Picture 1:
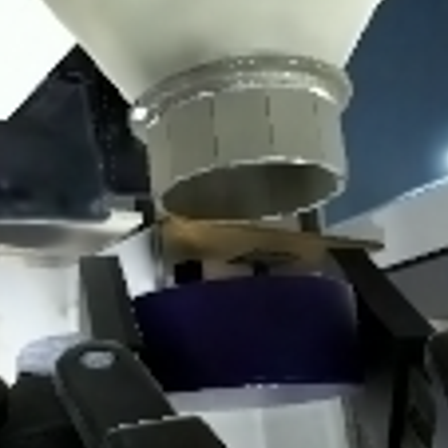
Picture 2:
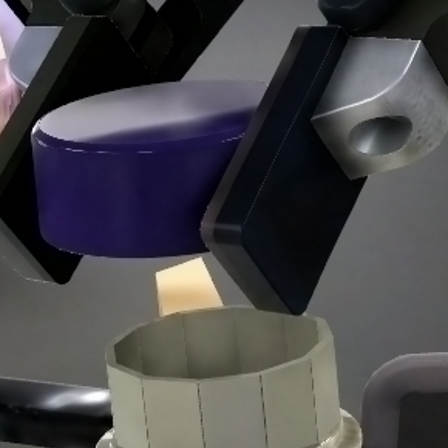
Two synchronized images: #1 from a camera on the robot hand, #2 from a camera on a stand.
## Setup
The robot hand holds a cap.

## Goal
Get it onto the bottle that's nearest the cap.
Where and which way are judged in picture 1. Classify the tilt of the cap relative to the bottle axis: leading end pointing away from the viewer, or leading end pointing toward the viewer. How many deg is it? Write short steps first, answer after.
If it were straight, the cap would be seen about 78° from end-on
It's seen about 78° from end-on
Its rear end leans 78 - 78 = 0°
=> 0 degrees
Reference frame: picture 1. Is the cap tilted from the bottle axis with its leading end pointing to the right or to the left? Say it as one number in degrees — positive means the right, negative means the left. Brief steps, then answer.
Leading end at (231, 300)
10 mm back along its center line: (237, 358)
If it were straight, that would be at (237, 358)
The difference has a component of 0.2 px to the left
At about 5.92 px/mm, that's 0.2 / 5.92 = 0.0 mm
Its rear end leans asin(0.0 / 10) = 0° that way
=> 0
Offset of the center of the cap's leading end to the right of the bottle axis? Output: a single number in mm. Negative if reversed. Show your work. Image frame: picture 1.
Leading end at (231, 300), bottle at (249, 194)
Gap along the axis ≈ 19.1 mm
Pushed straight on, it lands at (220, 196)
Its miss has a component of 29.0 px to the left
Scale that way ≈ 5.59 px/mm
Offset = 29.0 / 5.59 = 5.2 mm
=> -5.2
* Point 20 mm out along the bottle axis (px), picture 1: (262, 303)
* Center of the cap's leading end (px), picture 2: (175, 219)
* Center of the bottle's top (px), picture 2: (218, 341)
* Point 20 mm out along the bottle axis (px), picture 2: (204, 215)
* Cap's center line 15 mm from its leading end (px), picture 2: (164, 123)
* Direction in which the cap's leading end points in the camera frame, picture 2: [0.12, 0.95, 0.29]
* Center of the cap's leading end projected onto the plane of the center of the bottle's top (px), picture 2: (188, 338)
